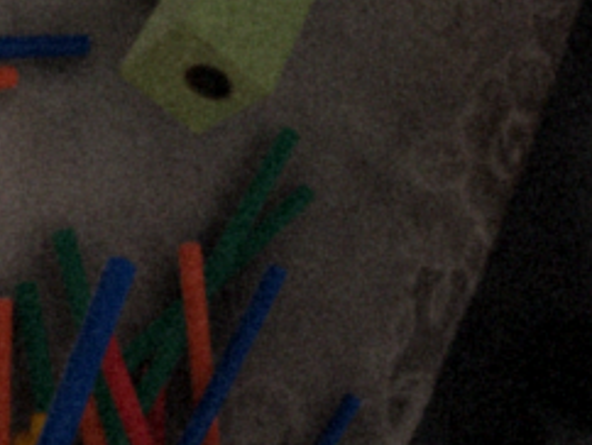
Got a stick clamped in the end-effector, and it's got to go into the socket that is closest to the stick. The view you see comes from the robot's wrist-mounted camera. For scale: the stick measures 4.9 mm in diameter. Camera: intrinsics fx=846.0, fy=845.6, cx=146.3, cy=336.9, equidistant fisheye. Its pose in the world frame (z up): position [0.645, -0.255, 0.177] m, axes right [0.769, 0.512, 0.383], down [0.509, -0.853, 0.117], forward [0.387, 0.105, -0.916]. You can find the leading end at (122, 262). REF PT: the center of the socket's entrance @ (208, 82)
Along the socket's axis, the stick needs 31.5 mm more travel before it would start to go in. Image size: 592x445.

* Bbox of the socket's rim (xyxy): [187, 66, 230, 98]
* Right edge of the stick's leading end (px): (137, 268)
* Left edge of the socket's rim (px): (187, 72)
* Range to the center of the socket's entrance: 14.0 cm
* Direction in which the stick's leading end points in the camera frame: [0.32, -0.89, 0.31]
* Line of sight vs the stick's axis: 67.6 degrees
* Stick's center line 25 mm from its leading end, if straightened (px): (54, 404)
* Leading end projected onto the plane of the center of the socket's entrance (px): (195, 113)

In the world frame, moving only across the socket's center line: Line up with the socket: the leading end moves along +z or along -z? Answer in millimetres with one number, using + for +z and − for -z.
8

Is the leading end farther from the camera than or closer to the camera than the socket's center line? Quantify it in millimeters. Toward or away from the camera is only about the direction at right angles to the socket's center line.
Farther, 9 mm

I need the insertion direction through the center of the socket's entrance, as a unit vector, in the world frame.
[0.00, 0.96, -0.28]

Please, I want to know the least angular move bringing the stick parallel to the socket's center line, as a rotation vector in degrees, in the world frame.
[0, -1, -5]

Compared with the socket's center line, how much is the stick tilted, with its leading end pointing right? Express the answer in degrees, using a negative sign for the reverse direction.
-4.6

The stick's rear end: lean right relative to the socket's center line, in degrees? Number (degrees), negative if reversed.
4.6

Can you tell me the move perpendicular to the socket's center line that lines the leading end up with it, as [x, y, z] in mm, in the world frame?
[-3.6, 2.4, 8.4]

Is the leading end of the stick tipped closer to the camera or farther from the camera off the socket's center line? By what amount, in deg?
Closer, 2.2 degrees

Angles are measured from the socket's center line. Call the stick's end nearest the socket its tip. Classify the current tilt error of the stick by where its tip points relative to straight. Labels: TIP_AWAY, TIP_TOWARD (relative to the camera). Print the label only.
TIP_TOWARD
